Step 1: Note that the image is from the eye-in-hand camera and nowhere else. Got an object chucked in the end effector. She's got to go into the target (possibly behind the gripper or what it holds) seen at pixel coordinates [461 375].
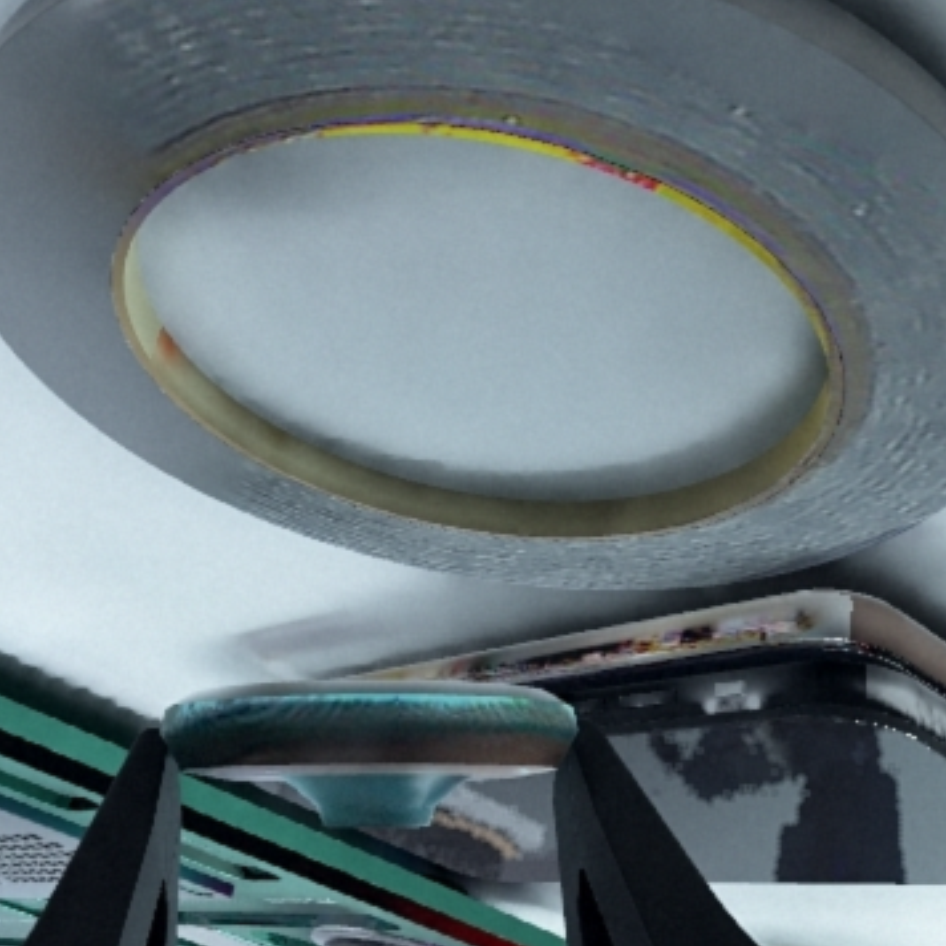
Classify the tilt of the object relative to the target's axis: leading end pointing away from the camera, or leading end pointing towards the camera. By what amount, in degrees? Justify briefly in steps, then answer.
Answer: If it were straight, the object would be seen about 72° from end-on
It's seen about 85° from end-on
Its rear end leans 85 - 72 = 13° away from the camera, so its leading end points towards the camera
Final answer: towards, 13 deg
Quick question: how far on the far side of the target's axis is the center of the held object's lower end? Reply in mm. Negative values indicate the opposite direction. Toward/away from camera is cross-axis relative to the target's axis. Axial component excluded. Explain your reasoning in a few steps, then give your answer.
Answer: Leading end at x=368, y=691, target at x=461, y=375
Gap along the axis ≈ 35.2 mm
Pushed straight in, it lands at x=431, y=412
Its miss has a component of 42.4 px away from the camera
Scale that way ≈ 4.41 px/mm
Offset = 42.4 / 4.41 = 9.6 mm
Final answer: +9.6
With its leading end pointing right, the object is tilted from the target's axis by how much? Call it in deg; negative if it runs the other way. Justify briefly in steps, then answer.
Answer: Leading end at x=368, y=691
10 mm back along its center line: x=369, y=789
If it were straight, that would be at x=348, y=783
The difference has a component of 21.8 px right
At about 9.65 px/mm, that's 21.8 / 9.65 = 2.3 mm
Its rear end leans asin(2.3 / 10) = 13° that way, so its leading end points left
Final answer: -13
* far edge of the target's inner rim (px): x=427, y=522
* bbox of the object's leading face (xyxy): [174, 672, 562, 706]
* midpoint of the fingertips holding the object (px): x=368, y=758
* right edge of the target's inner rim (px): x=810, y=451
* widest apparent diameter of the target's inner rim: 716 px
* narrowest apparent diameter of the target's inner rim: 384 px
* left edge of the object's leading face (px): x=175, y=692
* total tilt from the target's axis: 19 deg
